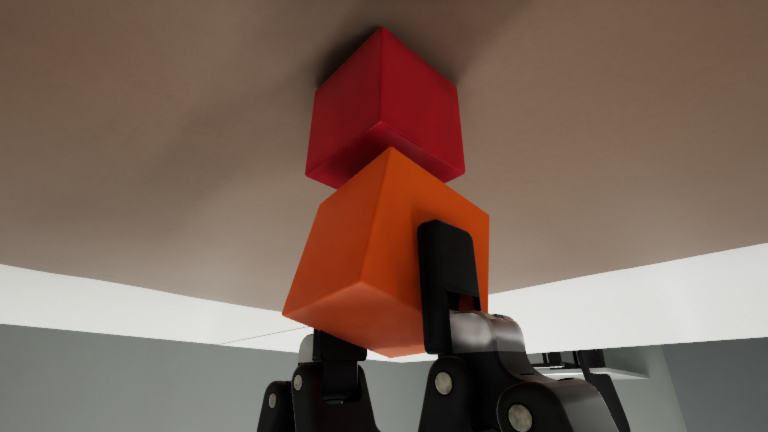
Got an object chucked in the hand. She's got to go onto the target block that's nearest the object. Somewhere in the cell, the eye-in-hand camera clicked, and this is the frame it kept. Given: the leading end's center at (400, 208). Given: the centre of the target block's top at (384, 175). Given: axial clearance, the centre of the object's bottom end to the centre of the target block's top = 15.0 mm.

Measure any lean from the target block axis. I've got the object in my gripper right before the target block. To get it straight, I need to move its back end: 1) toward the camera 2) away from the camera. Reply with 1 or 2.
2
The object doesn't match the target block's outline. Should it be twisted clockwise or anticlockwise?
clockwise
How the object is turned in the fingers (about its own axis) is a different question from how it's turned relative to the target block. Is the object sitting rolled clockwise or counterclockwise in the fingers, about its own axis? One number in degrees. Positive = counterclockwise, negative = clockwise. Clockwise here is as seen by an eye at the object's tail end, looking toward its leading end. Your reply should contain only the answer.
8
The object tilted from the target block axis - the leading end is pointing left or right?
Right
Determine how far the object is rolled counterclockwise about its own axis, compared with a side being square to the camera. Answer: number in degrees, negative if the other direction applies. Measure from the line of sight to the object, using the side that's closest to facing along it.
-33
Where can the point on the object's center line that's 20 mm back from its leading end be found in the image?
(392, 251)
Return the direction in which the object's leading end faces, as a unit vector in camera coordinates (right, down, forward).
[0.18, -0.80, 0.57]
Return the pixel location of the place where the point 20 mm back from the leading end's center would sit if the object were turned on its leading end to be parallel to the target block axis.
(401, 256)
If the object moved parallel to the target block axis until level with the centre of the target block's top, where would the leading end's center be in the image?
(400, 177)
